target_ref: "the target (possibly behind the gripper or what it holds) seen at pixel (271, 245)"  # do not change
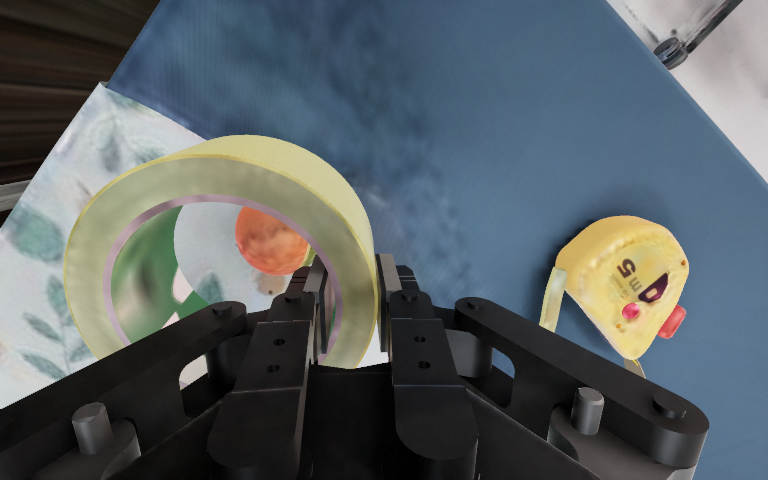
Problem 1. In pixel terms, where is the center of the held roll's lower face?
[259, 252]
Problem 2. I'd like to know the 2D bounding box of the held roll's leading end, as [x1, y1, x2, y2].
[138, 134, 373, 347]
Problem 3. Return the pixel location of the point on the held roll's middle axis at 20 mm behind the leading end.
[247, 271]
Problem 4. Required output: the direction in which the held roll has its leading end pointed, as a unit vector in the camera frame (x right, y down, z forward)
[-0.06, -0.37, 0.93]
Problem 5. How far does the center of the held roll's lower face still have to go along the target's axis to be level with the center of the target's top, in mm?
20 mm
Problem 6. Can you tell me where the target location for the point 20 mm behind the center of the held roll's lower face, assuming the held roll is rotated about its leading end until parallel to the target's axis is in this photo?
[247, 268]
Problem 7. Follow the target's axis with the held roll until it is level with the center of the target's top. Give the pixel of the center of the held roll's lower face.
[269, 239]
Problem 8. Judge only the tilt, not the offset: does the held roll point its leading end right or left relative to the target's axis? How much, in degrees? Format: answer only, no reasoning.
0°
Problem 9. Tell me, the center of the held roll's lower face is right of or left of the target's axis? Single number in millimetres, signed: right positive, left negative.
-1
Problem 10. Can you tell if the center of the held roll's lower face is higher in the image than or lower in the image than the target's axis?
Higher
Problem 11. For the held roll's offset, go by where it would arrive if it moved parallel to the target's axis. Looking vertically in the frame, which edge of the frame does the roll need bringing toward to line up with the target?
The bottom edge
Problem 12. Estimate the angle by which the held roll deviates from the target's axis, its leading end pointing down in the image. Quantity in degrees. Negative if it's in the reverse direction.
-4
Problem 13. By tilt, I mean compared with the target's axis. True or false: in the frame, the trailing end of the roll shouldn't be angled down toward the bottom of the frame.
True
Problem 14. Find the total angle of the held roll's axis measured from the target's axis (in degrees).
4
